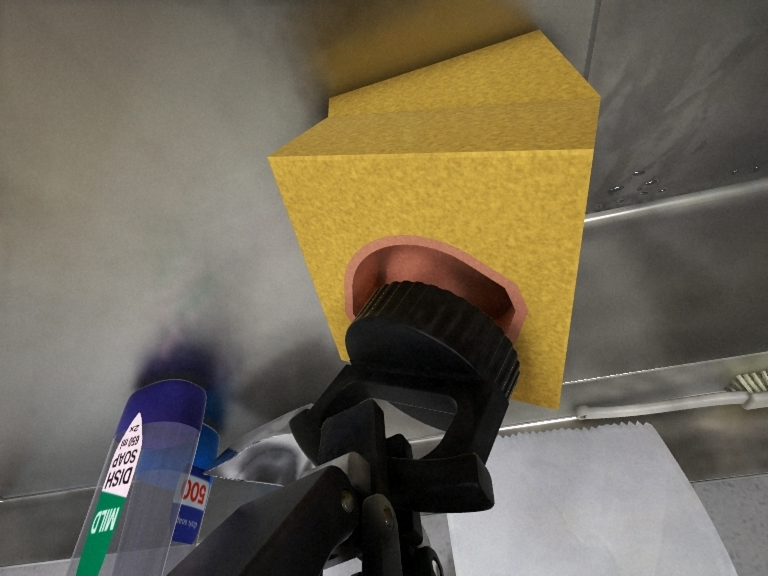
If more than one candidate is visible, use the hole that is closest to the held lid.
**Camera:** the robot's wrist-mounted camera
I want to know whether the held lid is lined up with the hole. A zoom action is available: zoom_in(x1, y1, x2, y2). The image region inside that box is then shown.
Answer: zoom_in(280, 170, 640, 530)
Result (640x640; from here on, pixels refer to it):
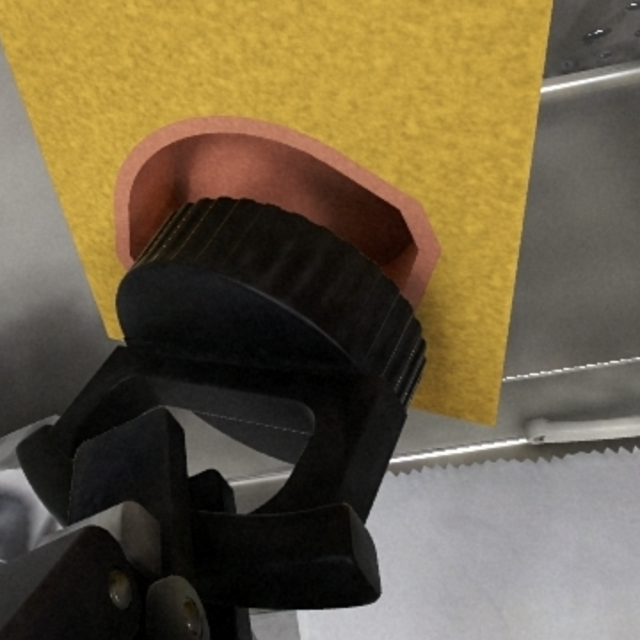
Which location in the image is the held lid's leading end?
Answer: (281, 306)
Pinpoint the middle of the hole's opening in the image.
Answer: (256, 253)
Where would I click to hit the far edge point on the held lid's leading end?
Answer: (251, 366)
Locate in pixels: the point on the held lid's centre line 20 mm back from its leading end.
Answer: (242, 371)
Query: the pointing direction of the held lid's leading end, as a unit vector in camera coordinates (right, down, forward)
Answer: [0.51, -0.65, 0.57]
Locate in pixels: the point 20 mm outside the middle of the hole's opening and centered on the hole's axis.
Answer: (226, 312)
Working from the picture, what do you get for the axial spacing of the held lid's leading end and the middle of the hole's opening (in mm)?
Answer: 7.6 mm
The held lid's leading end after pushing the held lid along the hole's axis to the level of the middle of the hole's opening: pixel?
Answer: (291, 284)
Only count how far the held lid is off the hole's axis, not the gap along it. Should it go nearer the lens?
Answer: Yes
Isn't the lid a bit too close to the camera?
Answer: No
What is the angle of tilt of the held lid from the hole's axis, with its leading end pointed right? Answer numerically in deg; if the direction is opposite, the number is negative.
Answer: +5.8
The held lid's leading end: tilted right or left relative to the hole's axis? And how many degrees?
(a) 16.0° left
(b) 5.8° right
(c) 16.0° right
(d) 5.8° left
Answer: b
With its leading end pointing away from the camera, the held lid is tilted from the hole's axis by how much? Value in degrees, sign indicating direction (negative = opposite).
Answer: -6.9
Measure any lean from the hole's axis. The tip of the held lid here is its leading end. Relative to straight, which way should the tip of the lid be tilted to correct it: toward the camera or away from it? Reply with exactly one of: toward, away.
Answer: away
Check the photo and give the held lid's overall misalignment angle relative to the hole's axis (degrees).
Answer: 9.0°
